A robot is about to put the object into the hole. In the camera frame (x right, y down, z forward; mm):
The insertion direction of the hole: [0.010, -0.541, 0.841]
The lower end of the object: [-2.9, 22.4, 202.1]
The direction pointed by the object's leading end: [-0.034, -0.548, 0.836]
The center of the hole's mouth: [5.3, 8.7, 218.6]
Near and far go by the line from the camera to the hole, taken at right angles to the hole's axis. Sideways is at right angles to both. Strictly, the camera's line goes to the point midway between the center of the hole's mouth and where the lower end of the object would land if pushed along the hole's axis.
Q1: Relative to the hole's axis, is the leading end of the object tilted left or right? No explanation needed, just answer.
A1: Left

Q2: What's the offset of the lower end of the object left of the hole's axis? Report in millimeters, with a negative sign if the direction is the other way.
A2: 8.0

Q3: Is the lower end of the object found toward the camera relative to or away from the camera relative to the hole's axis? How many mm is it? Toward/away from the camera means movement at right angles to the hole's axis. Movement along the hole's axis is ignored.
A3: Away, 2.6 mm

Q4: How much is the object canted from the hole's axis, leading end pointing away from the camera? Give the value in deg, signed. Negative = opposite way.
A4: 0
